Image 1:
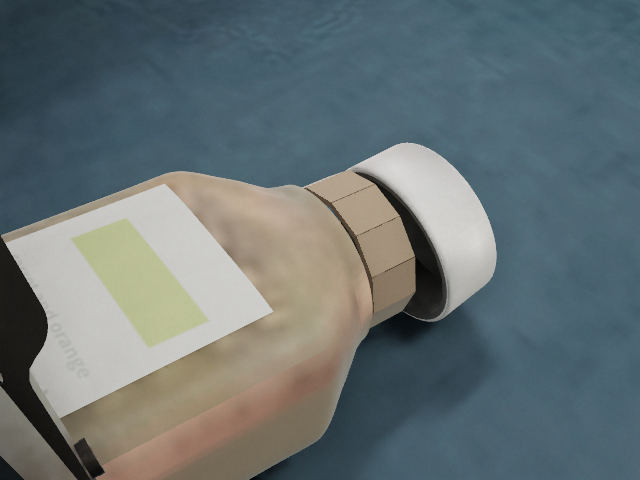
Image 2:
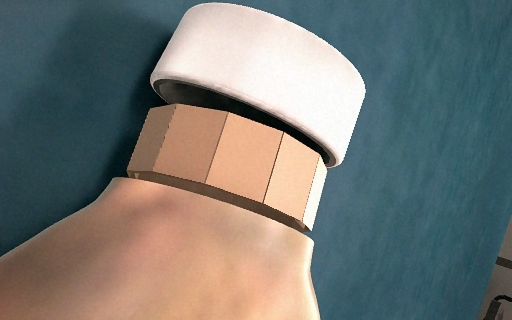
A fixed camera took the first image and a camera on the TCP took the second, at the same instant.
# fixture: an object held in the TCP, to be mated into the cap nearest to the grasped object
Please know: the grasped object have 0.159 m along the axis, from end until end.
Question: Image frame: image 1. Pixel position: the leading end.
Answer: (365, 242)
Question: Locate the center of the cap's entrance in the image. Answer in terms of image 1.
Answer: (388, 247)
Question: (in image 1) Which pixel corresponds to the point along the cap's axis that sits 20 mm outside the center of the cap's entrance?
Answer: (320, 290)
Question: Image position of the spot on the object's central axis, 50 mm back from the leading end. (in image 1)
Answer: (172, 333)
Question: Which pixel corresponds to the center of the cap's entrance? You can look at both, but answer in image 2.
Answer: (244, 127)
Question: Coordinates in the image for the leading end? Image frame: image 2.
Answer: (236, 146)
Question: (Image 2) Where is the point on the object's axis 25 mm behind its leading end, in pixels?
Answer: (196, 274)
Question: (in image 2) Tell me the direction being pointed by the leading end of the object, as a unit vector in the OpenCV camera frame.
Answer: [0.28, -0.93, 0.25]
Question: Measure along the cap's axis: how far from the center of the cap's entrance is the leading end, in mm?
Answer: 5 mm
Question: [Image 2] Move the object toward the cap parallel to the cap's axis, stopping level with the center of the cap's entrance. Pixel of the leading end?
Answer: (246, 124)
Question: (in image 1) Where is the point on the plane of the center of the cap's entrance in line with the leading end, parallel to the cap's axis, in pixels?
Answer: (380, 233)
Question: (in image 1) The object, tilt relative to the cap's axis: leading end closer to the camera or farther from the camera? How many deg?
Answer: farther, 7°
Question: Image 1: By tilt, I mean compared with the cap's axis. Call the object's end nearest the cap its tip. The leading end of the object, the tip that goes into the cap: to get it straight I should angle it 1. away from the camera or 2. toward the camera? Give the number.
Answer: 2
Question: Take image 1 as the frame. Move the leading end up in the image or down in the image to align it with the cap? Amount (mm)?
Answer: down, 4 mm
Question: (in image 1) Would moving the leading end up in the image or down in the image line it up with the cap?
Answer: down
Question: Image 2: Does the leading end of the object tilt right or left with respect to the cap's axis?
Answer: left
